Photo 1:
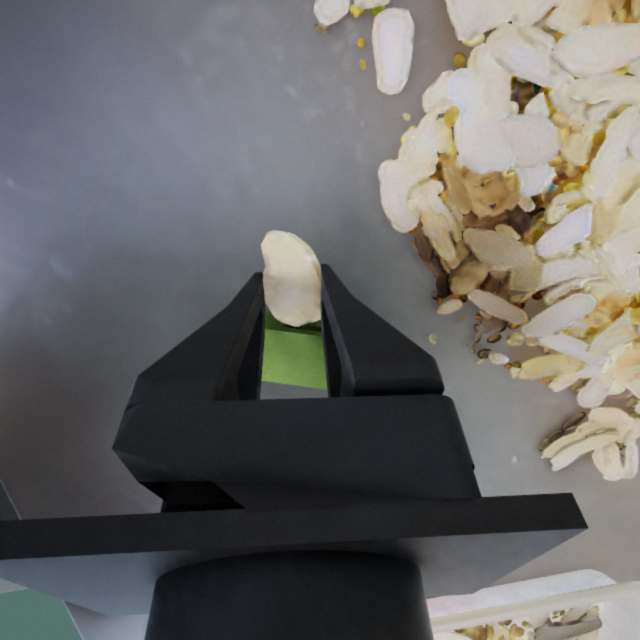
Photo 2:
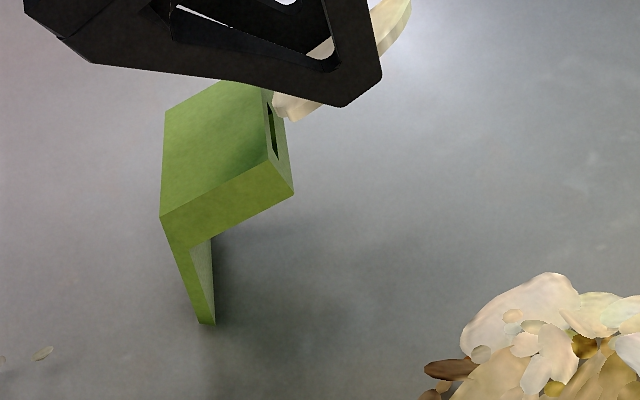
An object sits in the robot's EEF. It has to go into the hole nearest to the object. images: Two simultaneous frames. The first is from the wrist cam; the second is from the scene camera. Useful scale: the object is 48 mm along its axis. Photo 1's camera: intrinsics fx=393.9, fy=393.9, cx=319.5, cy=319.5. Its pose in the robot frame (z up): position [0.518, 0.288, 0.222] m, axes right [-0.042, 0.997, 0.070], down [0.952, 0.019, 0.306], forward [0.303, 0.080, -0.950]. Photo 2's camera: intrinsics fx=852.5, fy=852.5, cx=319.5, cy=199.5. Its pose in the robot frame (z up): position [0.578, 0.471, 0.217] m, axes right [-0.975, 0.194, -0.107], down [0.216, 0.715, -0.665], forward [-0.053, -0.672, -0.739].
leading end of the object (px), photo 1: (300, 325)
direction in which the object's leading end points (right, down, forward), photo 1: [0.10, 0.70, 0.70]
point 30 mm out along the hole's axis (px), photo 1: (317, 269)
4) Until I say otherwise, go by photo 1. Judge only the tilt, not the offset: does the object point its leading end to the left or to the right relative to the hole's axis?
right
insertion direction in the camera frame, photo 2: [-0.87, 0.44, 0.22]
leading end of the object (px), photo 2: (274, 110)
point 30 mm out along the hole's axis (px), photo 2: (369, 77)
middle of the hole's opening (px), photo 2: (272, 129)
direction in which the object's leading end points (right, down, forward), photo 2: [-0.78, 0.61, 0.17]
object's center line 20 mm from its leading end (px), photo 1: (293, 290)
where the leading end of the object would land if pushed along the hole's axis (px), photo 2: (268, 114)
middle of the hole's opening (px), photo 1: (313, 328)
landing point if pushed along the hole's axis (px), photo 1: (299, 329)
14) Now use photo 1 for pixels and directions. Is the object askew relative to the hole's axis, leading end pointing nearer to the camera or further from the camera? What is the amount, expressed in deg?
6.3° further
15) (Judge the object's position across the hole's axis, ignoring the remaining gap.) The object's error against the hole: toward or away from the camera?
Toward
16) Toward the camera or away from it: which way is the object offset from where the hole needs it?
Toward
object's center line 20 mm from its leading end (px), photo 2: (330, 64)
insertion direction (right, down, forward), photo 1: [-0.06, 0.78, 0.63]
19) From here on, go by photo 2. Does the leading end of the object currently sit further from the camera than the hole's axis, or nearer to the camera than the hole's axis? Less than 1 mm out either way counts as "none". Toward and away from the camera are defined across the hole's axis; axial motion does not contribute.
further
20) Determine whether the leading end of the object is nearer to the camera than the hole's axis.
no
